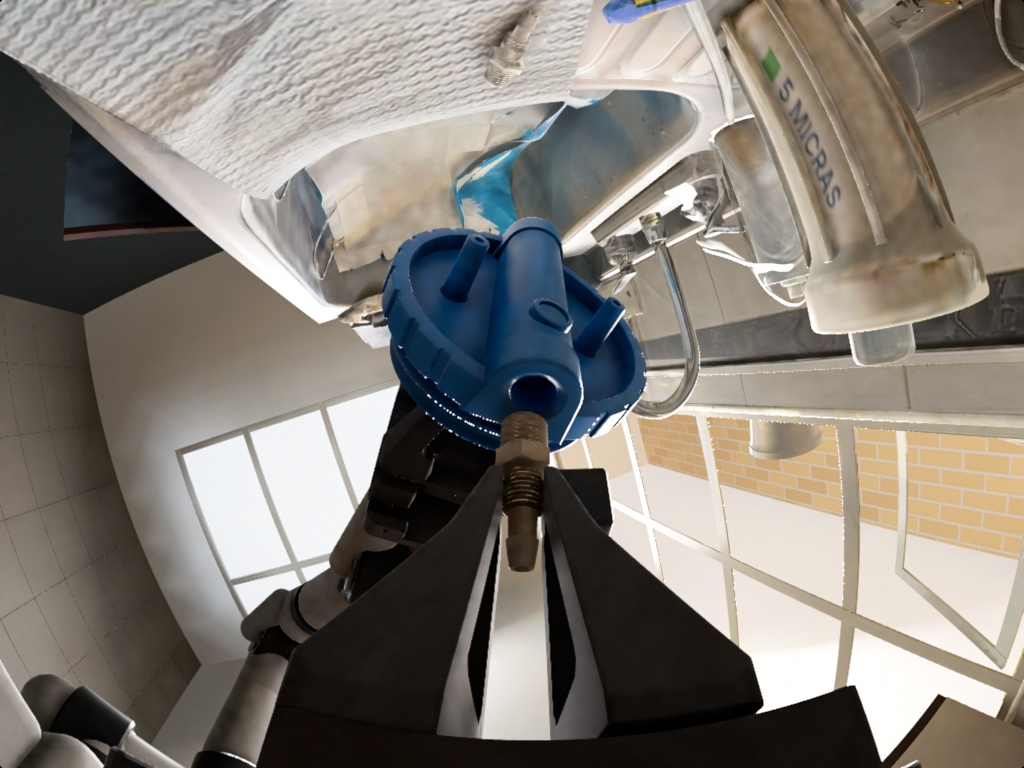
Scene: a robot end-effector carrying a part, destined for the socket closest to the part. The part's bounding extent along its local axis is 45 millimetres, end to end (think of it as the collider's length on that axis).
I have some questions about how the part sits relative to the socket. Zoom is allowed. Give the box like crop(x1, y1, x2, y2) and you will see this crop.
crop(390, 330, 670, 610)
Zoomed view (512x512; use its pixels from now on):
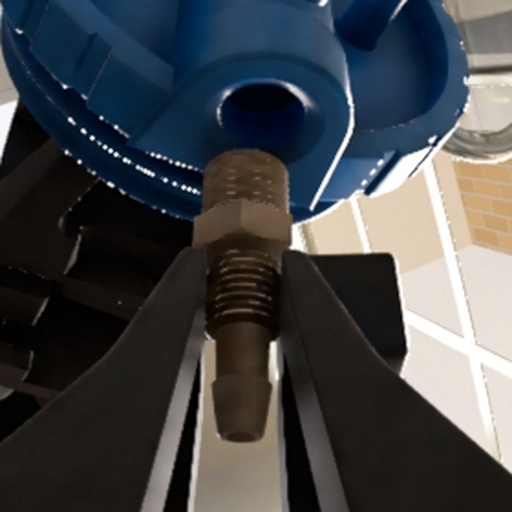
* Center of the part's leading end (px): (245, 173)
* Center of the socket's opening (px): (261, 125)
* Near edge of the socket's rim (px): (262, 82)
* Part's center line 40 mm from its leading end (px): (241, 405)
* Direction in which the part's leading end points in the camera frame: [0.03, -0.70, 0.71]
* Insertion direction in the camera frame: [0.03, -0.66, 0.75]
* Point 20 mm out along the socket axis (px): (262, 226)
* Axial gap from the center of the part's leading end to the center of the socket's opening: 1.7 mm
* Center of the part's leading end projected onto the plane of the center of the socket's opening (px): (246, 166)

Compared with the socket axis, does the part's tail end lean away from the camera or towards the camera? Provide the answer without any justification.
Away

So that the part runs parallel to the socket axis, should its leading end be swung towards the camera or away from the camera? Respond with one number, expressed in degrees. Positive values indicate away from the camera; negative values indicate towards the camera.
3

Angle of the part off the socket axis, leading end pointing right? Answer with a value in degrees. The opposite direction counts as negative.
0

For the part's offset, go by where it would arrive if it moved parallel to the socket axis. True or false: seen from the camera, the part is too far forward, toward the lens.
False
